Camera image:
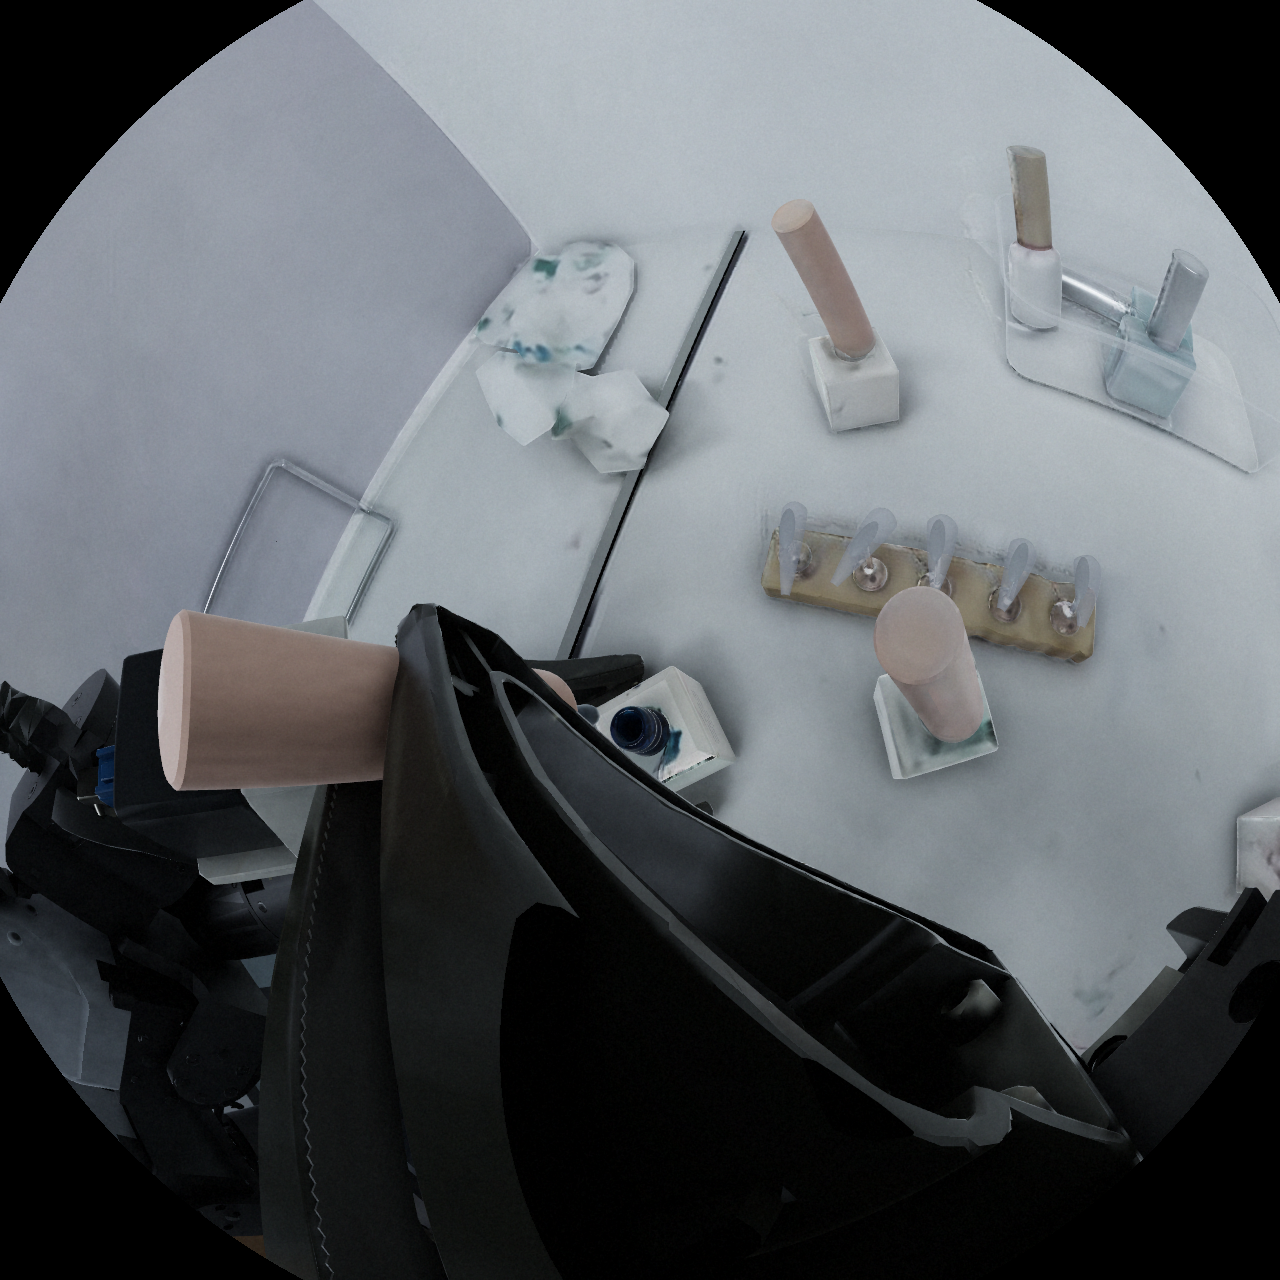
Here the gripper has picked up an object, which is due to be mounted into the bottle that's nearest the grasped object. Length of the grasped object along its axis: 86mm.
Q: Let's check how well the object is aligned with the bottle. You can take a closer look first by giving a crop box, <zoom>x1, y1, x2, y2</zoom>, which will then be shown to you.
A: <zoom>540, 640, 680, 780</zoom>
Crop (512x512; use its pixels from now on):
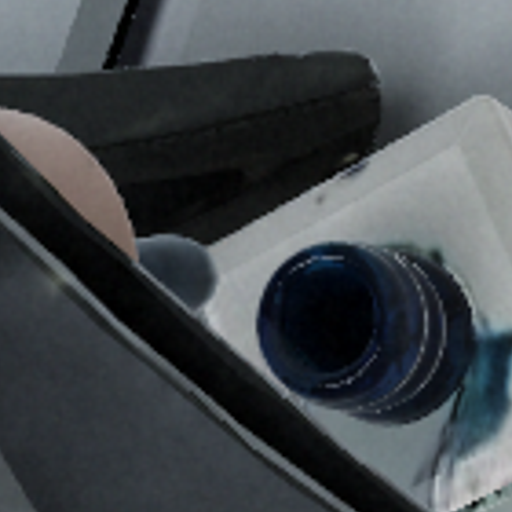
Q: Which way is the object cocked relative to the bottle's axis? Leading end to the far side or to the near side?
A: far side
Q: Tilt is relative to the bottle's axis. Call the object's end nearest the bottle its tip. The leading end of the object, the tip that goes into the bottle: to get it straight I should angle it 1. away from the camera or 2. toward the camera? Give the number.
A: 2
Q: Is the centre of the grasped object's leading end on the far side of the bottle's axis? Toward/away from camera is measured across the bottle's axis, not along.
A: no
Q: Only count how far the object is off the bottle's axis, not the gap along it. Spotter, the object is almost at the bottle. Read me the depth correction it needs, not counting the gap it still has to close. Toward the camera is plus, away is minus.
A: -2.7 mm
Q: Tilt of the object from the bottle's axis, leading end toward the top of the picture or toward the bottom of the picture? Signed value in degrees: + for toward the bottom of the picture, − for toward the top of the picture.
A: -6
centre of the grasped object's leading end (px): [190, 277]
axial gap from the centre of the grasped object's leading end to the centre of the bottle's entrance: 24.2 mm
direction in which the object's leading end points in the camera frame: [0.28, 0.14, 0.95]
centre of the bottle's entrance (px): [322, 319]
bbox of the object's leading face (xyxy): [155, 240, 225, 314]
